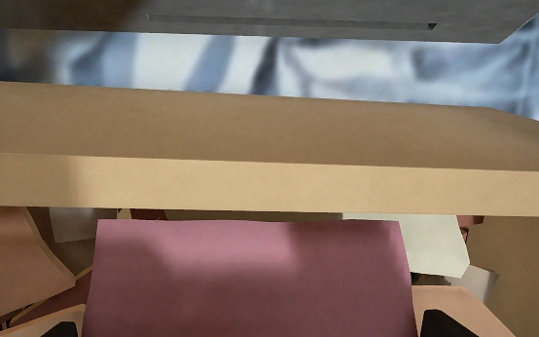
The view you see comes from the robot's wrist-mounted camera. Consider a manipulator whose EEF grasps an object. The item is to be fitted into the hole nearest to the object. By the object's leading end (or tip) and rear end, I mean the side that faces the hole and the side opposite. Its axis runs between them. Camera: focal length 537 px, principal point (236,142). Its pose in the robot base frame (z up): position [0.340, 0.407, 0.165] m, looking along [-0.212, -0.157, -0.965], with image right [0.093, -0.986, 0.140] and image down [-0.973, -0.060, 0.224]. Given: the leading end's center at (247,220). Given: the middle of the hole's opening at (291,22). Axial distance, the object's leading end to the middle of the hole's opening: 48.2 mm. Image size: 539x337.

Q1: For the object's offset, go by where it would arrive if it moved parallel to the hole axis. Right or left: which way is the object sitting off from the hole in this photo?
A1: left

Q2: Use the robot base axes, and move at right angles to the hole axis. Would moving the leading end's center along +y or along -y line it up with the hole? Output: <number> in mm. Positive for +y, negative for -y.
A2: -9.2

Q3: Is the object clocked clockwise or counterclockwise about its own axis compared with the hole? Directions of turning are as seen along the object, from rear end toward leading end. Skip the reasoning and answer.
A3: Counterclockwise

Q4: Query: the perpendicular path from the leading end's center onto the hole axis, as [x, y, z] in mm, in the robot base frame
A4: [1.5, -9.2, 3.4]

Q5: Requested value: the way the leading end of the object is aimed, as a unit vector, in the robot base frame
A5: [0.78, -0.02, -0.62]

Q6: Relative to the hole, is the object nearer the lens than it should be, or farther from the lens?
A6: Farther

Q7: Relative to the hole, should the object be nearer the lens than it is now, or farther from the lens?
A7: Nearer

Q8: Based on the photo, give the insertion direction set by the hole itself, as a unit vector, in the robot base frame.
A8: [0.91, 0.00, -0.42]

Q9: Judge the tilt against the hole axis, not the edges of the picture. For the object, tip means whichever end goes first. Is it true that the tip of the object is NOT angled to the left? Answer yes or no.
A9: no

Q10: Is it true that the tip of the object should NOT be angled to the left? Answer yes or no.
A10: yes

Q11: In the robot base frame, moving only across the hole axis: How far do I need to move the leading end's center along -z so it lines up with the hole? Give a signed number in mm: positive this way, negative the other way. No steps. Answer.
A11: -3.4

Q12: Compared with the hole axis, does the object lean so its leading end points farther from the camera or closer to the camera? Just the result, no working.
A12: Farther
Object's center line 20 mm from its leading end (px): (247,311)
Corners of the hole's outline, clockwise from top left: (145,14), (437,23), (431,30), (148,21)
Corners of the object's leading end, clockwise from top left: (98,219), (398,218), (395,222), (101,223)
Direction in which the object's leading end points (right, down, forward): [0.01, -0.90, 0.43]
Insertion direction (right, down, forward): [0.03, -0.98, 0.21]
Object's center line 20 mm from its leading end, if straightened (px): (245,311)
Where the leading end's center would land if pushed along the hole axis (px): (251,25)
